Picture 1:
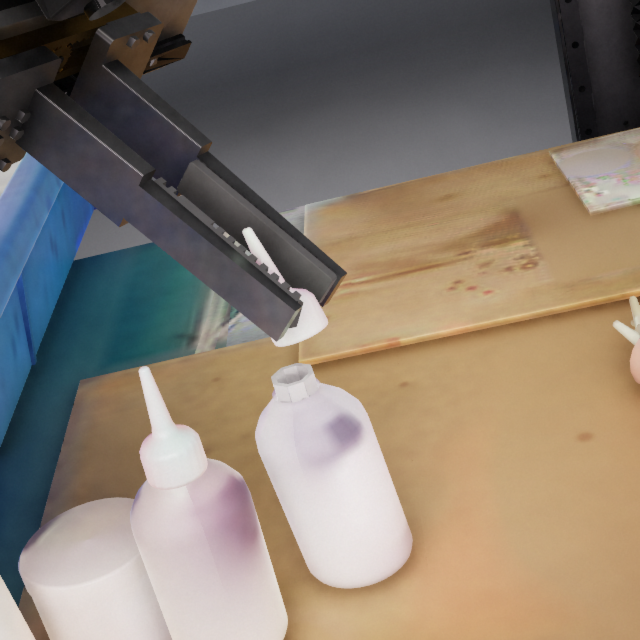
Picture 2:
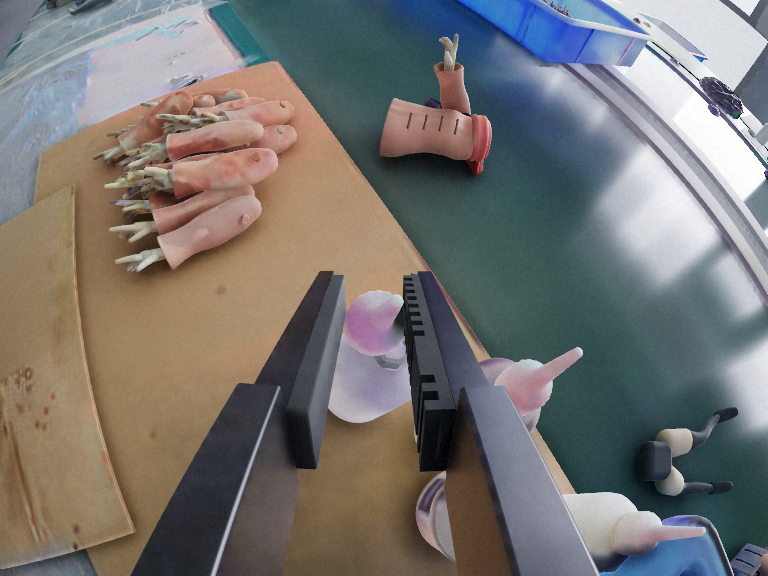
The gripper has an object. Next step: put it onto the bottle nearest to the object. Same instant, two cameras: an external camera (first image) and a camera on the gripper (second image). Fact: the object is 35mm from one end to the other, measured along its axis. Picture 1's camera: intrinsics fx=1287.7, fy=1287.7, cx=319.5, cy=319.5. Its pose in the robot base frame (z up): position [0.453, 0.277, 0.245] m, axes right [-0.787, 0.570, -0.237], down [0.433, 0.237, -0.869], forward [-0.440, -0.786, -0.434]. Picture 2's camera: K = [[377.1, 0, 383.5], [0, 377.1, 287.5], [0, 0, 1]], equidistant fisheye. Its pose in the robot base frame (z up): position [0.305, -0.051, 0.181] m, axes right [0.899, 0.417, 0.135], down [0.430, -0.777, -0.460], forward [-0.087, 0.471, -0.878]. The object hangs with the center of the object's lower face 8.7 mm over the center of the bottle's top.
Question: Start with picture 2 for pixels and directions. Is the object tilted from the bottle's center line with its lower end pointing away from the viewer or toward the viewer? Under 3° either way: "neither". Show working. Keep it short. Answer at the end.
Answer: Lower end at (372,326)
30 mm back along its center line: (390,305)
If it were straight, that would be at (388,272)
The difference has a component of 28.0 px toward the viewer
At about 4.32 px/mm, that's 28.0 / 4.32 = 6.5 mm
Its top leans asin(6.5 / 30) = 13° that way, so its lower end points away from the viewer
Final answer: Away

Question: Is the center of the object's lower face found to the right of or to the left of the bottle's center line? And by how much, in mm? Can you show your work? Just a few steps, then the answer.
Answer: Lower end at (372,326), bottle at (394,343)
Gap along the axis ≈ 8.7 mm
Pushed straight on, it lands at (369,337)
Its miss has a component of 25.4 px to the left
Scale that way ≈ 3.35 px/mm
Offset = 25.4 / 3.35 = 7.6 mm
Final answer: Left, 7.6 mm
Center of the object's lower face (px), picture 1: (302,334)
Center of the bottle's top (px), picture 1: (292,374)
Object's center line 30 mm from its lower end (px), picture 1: (255,243)
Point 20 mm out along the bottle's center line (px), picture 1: (274,312)
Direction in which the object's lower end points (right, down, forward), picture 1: [0.43, 0.85, 0.31]
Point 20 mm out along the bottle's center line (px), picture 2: (407,317)
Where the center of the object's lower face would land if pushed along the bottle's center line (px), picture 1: (310,361)

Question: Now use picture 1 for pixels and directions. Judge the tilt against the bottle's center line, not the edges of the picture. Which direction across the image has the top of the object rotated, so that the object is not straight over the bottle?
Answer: Left
